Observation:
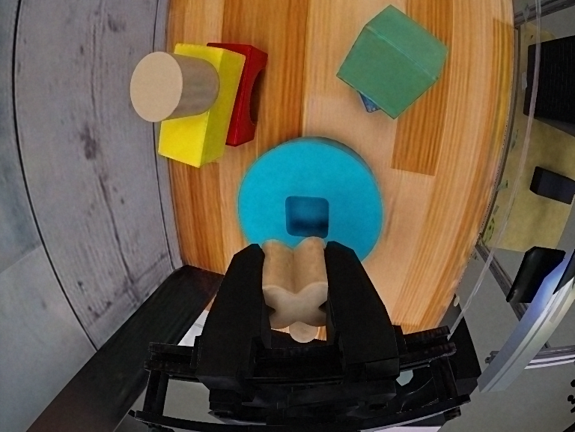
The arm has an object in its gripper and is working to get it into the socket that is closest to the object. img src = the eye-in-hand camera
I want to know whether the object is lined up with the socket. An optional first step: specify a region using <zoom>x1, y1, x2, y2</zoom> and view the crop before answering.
<zoom>210, 120, 410, 320</zoom>
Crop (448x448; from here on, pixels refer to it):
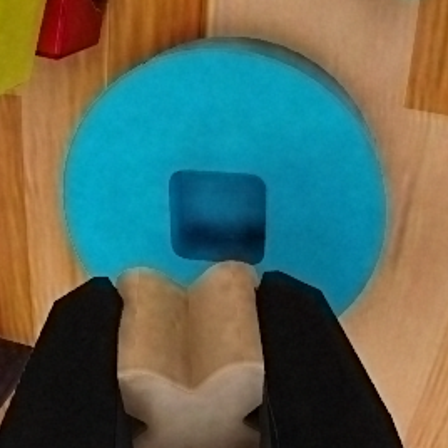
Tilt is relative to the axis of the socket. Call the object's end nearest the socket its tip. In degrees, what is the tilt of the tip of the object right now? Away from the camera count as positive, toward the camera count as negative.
-3°
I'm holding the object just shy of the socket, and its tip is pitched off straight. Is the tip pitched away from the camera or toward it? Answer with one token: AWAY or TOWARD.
TOWARD
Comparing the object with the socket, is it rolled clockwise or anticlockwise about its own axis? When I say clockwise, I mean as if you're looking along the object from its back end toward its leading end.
anticlockwise
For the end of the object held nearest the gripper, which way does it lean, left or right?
right
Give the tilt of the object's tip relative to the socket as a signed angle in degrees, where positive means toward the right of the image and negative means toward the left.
-17°
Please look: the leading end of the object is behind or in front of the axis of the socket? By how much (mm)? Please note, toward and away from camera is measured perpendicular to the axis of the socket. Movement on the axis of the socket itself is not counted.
in front, 4.5 mm
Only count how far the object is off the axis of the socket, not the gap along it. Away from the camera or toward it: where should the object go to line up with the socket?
Away from it
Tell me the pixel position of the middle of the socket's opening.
(217, 218)
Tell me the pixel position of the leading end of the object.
(189, 318)
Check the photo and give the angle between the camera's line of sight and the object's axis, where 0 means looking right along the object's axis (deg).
43°
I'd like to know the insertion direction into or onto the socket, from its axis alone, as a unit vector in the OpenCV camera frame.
[0.24, -0.40, 0.88]
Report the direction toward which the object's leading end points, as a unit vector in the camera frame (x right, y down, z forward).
[-0.01, -0.54, 0.84]
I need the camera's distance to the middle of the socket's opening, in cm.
15.9 cm
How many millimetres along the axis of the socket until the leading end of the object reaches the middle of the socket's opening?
52.6 mm
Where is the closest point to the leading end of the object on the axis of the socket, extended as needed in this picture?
(168, 329)
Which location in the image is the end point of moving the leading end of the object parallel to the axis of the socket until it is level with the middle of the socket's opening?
(232, 208)
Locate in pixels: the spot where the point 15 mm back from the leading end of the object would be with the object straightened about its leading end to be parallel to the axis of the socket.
(169, 367)
